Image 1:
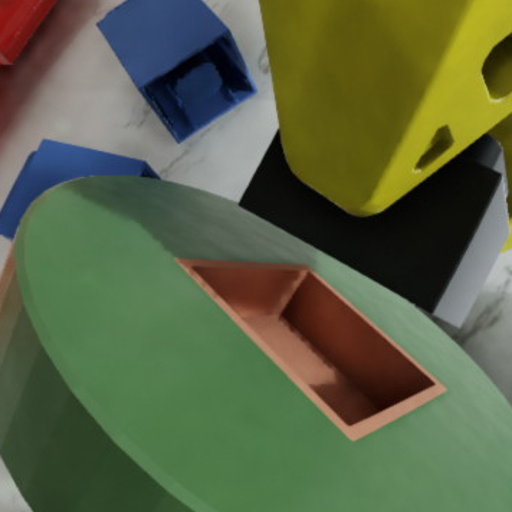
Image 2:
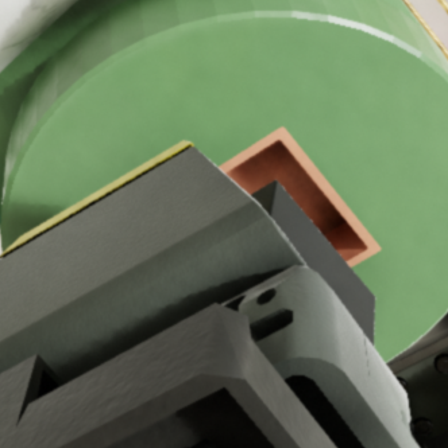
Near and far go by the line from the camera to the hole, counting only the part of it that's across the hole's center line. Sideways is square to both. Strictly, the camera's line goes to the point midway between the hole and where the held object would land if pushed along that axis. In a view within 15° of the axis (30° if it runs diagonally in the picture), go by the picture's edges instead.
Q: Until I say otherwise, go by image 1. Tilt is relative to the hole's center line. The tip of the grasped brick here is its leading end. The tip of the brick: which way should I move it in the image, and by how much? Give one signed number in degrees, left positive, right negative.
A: 4°
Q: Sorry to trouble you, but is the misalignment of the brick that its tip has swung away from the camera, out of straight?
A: No
